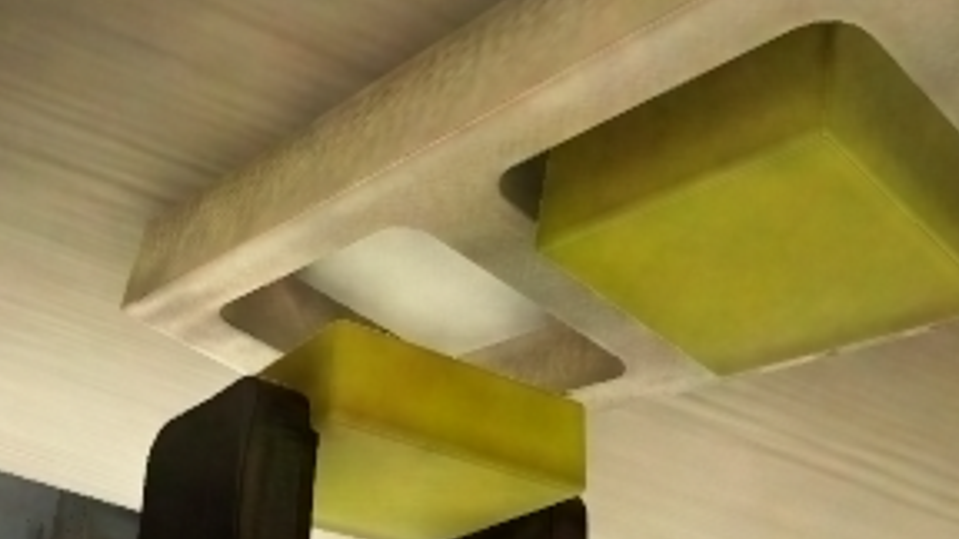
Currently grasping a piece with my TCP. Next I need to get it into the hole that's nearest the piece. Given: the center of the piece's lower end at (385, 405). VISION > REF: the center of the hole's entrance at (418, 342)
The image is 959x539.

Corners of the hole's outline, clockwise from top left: (206, 313), (404, 218), (640, 372), (429, 430)
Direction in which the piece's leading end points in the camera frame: [0.04, -0.92, 0.38]
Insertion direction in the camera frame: [0.18, -0.90, 0.39]
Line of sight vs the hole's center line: 63°
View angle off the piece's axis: 67°
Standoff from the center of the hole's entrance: 15 mm
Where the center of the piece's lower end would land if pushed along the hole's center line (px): (409, 294)
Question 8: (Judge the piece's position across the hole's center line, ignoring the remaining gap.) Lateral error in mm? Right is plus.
-2 mm
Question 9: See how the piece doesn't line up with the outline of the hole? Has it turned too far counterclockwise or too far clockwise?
counterclockwise
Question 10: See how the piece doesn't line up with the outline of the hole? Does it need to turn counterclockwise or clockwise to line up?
clockwise
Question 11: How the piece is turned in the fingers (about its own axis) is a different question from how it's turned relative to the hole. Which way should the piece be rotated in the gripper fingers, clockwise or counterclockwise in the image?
Clockwise
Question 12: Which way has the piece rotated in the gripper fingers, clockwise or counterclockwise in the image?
Counterclockwise
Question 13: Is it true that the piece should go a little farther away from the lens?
Yes
